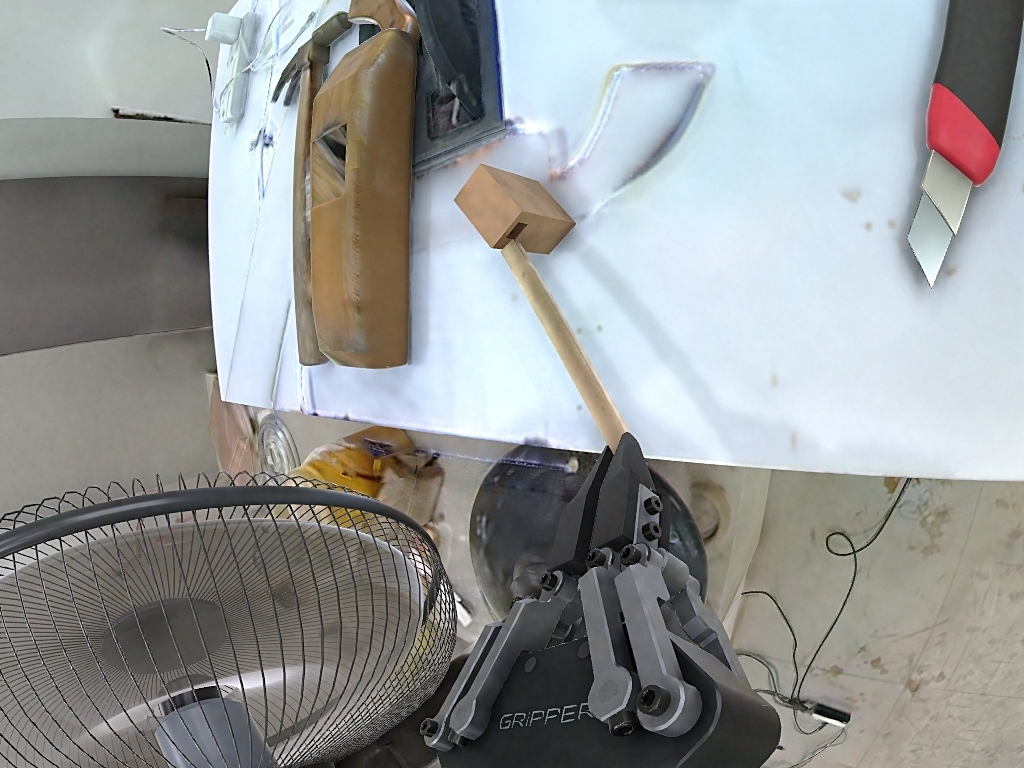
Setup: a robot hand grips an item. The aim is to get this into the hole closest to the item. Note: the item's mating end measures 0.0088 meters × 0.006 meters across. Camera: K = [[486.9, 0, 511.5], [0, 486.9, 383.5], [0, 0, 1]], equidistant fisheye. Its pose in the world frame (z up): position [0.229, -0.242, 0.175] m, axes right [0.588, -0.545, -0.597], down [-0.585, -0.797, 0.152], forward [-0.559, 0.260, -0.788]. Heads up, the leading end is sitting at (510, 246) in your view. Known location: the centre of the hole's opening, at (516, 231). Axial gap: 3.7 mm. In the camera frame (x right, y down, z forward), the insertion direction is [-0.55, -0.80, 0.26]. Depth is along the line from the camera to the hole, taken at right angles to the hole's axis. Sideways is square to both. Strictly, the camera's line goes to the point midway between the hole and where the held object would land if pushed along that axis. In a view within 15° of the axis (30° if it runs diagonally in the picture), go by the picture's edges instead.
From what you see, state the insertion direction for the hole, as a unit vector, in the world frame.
[0.00, 1.00, 0.00]

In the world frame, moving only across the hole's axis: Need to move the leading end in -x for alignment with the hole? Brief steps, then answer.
Move right ≈ 7.0 mm, along [0.91, 0.00, -0.41]
Move away from the camera ≈ -1.4 mm, along [-0.41, 0.00, -0.91]
x: 7.0 × 0.91 + -1.4 × -0.41 = 6.9 mm
=> No

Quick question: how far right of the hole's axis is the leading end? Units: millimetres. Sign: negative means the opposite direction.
-7.0

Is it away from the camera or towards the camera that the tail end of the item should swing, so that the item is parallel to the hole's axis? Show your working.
Leading end at (510, 246)
50 mm back along its center line: (560, 332)
If it were straight, that would be at (574, 329)
The difference has a component of 4.6 px towards the camera
At about 0.68 px/mm, that's 4.6 / 0.68 = 6.8 mm
Its tail end leans asin(6.8 / 50) = 8° that way, so its leading end points away from the camera
=> Away

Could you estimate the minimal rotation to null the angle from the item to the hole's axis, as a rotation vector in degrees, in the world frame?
[10, 0, 2]

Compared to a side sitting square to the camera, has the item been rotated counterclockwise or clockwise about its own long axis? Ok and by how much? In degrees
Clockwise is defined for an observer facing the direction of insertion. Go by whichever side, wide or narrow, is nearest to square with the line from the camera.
Counterclockwise, 21°

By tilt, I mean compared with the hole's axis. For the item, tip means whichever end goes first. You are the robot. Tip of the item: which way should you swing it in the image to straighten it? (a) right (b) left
b

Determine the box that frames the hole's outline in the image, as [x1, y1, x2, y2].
[505, 222, 528, 239]

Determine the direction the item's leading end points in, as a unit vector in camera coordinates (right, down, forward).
[-0.41, -0.83, 0.37]

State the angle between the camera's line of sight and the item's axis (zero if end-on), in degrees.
54°

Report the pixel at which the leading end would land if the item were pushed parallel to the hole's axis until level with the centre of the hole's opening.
(505, 241)

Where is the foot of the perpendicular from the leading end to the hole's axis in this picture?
(521, 236)
